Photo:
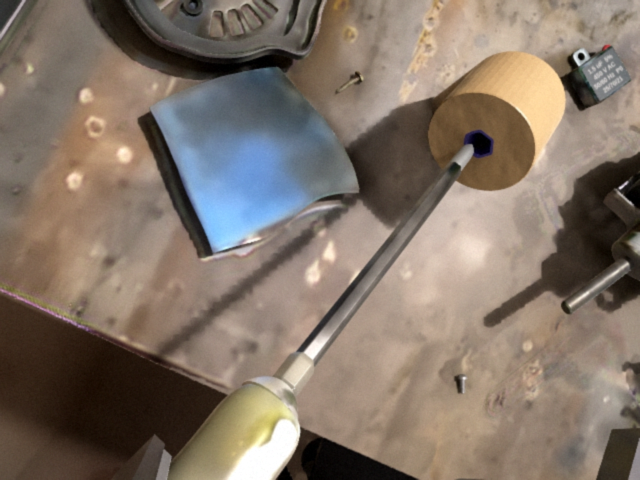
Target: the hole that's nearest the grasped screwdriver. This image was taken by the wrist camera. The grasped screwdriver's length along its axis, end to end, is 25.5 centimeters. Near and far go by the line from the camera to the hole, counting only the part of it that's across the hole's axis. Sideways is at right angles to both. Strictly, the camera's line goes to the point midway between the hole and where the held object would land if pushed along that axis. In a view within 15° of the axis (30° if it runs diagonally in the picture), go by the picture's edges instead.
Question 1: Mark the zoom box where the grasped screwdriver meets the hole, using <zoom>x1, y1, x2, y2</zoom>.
<zoom>410, 100, 510, 200</zoom>
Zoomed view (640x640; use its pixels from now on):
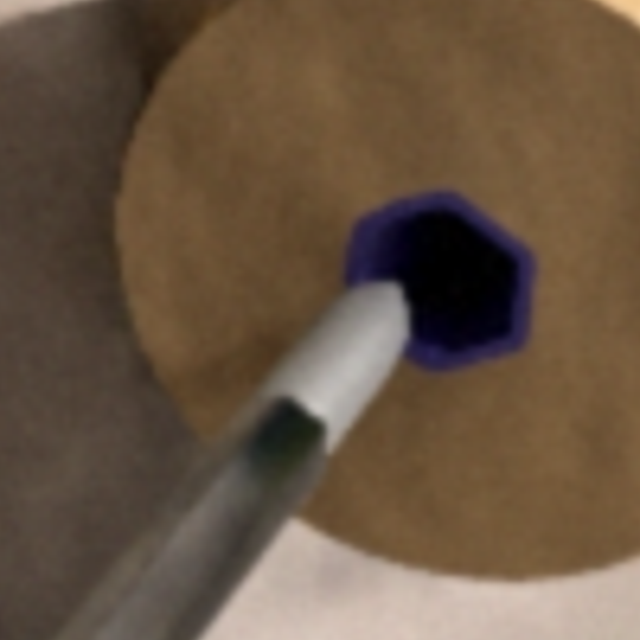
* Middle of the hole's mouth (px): (440, 283)
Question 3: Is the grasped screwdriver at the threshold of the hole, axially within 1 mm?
Yes
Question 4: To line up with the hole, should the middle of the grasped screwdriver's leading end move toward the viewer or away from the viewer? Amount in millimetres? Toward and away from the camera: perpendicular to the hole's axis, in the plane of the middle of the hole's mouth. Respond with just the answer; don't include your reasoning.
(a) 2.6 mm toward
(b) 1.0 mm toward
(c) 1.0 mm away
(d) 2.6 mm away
a
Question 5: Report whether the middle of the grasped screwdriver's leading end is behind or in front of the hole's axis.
Behind
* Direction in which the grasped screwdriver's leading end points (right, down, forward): [0.54, -0.58, 0.61]
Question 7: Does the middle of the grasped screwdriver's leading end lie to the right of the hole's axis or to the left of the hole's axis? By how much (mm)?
Left, 2.2 mm
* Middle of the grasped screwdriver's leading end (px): (393, 290)
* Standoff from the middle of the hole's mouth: 0.1 mm
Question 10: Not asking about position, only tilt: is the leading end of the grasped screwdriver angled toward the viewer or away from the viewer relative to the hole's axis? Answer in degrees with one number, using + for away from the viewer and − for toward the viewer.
+0.7
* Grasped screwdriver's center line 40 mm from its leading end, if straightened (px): (151, 599)
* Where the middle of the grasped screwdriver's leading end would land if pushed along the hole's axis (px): (394, 289)
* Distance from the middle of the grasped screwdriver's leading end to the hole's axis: 3.4 mm
